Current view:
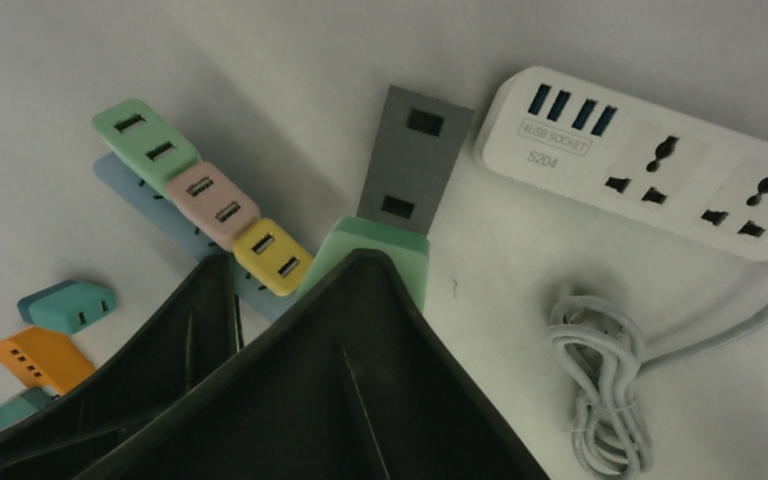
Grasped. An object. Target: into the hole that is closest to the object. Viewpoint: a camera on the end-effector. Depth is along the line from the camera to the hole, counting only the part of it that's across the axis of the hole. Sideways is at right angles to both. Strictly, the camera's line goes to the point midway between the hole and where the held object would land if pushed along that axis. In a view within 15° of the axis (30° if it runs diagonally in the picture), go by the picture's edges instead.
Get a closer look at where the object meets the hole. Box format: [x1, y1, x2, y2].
[340, 170, 440, 270]
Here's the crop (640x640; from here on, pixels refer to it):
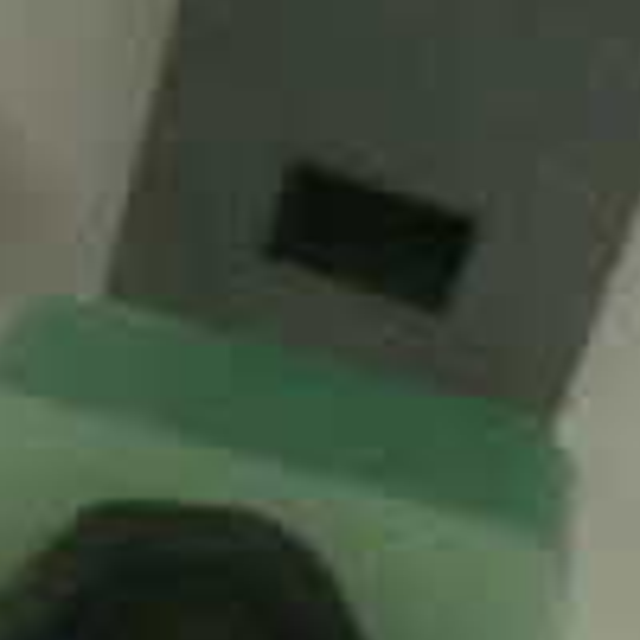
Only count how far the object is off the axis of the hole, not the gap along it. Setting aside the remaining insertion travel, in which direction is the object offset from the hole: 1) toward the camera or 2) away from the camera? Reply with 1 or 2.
2
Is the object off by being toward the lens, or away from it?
Away from the lens, 6 mm.
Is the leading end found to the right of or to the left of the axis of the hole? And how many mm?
left, 1 mm
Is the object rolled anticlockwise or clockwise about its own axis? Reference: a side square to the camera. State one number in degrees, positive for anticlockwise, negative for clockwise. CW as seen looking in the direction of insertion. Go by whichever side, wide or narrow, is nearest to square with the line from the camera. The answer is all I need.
+4
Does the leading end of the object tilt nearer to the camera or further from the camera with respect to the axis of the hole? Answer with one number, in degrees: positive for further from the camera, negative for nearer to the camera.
-14
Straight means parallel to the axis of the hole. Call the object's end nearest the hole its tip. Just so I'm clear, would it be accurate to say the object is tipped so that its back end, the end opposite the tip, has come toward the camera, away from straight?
No
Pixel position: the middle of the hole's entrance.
[367, 237]
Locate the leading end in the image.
[302, 368]
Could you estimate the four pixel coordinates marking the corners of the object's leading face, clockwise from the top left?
[220, 316], [398, 364], [383, 418], [209, 371]
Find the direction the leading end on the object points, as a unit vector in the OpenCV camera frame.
[0.19, -0.59, 0.79]
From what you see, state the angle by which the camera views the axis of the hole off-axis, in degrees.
16 deg
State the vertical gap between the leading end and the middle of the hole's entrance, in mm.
18 mm
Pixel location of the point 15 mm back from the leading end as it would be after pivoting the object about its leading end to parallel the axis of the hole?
[272, 438]
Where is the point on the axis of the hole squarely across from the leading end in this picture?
[341, 298]
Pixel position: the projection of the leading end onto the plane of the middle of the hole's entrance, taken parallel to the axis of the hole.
[332, 301]
